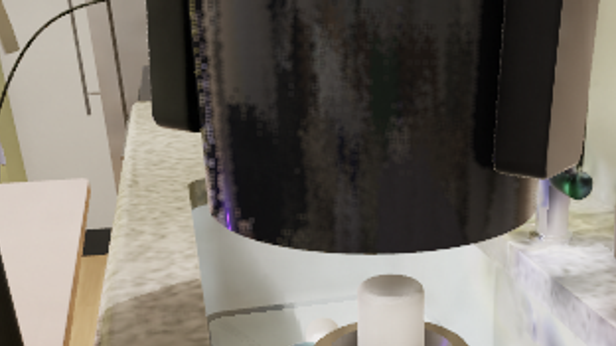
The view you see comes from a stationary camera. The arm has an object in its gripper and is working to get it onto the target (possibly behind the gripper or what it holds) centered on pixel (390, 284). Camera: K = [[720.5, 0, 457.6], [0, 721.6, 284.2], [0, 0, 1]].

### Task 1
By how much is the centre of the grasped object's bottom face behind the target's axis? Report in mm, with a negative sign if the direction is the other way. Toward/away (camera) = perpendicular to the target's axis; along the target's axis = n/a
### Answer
-3.7

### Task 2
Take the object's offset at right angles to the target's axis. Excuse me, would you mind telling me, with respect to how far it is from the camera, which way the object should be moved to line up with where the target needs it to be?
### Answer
Farther from the camera
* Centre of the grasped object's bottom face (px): [376, 197]
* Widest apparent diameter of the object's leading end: 327 px
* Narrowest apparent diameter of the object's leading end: 97 px
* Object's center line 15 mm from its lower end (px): [375, 103]
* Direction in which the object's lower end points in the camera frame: [-0.03, 0.92, 0.40]

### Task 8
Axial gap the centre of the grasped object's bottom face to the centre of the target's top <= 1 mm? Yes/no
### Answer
No
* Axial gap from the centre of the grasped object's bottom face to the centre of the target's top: 17.1 mm
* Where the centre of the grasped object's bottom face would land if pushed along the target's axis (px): [378, 293]
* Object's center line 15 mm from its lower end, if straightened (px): [375, 103]
